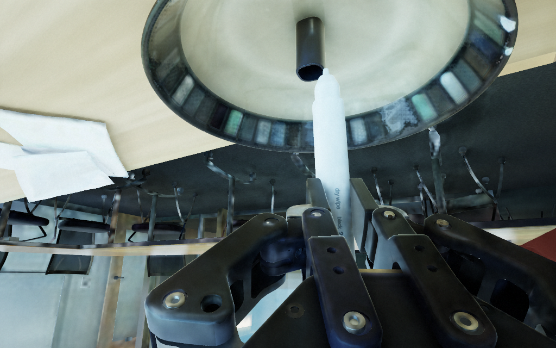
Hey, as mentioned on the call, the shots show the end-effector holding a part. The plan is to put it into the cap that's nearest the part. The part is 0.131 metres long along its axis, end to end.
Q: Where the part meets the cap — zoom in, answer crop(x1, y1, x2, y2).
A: crop(280, 50, 380, 150)
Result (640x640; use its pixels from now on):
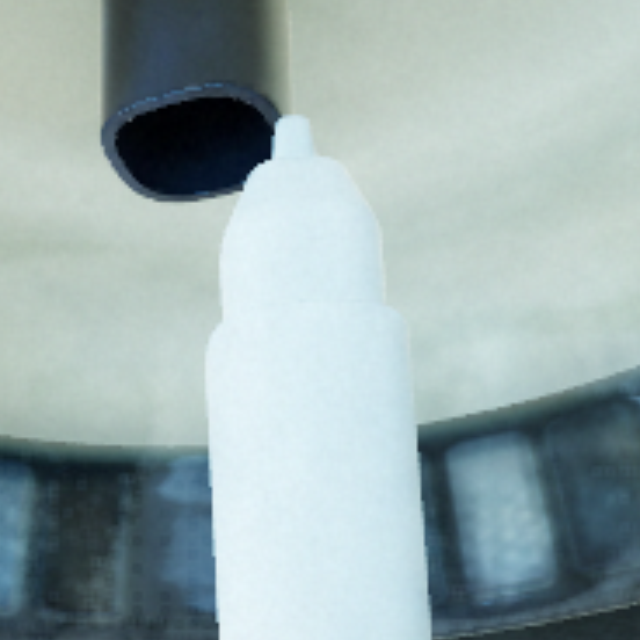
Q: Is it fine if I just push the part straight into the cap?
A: Not yet. Shift the part 9.0 mm left and 3.6 mm away from the camera. Then push it straight in.
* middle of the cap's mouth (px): (197, 147)
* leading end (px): (291, 120)
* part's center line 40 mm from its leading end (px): (315, 500)
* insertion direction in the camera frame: [0.01, -0.96, 0.30]
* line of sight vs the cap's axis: 55°
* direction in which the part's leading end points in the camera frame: [0.00, -0.95, 0.32]
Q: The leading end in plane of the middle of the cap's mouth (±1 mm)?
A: yes
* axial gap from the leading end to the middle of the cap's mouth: 0.4 mm
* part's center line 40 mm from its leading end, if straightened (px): (308, 504)
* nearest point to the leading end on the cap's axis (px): (197, 150)
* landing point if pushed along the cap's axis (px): (291, 117)
